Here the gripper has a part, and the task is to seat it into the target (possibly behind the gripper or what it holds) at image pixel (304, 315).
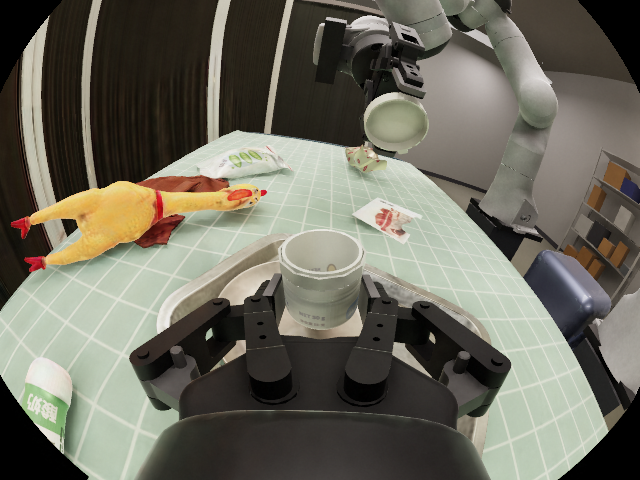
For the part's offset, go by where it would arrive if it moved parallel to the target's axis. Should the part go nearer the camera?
No

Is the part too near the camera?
Yes

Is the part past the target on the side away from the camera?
No

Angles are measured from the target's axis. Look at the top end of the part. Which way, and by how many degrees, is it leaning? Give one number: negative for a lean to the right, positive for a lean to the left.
+10°

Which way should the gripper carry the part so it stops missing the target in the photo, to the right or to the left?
It should carry it to the left.

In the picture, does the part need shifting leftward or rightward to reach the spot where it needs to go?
It needs shifting leftward.
